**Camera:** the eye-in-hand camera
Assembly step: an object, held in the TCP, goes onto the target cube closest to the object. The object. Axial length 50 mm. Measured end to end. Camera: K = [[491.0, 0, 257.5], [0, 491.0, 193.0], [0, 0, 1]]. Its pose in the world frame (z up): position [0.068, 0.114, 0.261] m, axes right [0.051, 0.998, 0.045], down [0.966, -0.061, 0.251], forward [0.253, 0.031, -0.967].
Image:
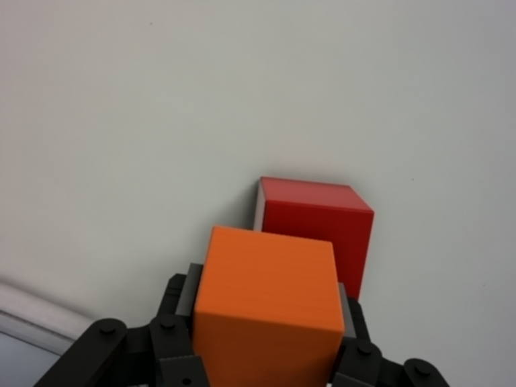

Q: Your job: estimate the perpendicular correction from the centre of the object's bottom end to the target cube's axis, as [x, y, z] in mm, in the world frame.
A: [-4.1, 23.3, 0.0]
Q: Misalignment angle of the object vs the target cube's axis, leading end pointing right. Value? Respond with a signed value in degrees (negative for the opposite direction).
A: +9
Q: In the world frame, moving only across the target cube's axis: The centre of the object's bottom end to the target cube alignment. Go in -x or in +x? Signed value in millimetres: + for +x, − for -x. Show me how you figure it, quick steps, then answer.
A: Move right ≈ 23.6 mm, along [-0.21, 0.98, 0.00]
Move away from the camera ≈ 0.8 mm, along [0.98, 0.21, 0.00]
x: 23.6 × -0.21 + 0.8 × 0.98 = -4.2 mm
So: -4.2
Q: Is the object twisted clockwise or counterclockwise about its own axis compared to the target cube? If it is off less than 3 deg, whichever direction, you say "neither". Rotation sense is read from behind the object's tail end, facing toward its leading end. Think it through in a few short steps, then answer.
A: Across its leading end, its midline runs from (207, 270) to (320, 286)
Matched to the target cube, that would run from (207, 271) to (320, 285)
So it's rolled about 1° clockwise
So: neither
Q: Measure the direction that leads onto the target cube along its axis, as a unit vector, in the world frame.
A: [0.00, 0.00, -1.00]
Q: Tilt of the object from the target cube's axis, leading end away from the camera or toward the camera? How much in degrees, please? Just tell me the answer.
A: toward, 14 deg
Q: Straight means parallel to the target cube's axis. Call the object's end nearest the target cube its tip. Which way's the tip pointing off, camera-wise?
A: Toward the camera.
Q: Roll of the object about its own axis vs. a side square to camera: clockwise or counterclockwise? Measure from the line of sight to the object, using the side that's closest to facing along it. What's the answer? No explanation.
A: clockwise
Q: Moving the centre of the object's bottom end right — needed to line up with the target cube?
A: yes
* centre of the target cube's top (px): (313, 257)
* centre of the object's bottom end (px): (264, 278)
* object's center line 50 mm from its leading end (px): (259, 371)
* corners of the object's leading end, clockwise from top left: (212, 223), (332, 240), (309, 327), (202, 312)
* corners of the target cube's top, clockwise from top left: (265, 200), (375, 211), (357, 311), (252, 302)
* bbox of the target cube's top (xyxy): [252, 200, 375, 311]
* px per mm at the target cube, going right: 2.2
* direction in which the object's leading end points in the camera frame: [0.05, -0.50, 0.87]
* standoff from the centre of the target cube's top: 10.1 mm
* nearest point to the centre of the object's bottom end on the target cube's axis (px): (316, 266)
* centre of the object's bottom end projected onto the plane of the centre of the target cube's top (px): (262, 269)
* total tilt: 16 deg
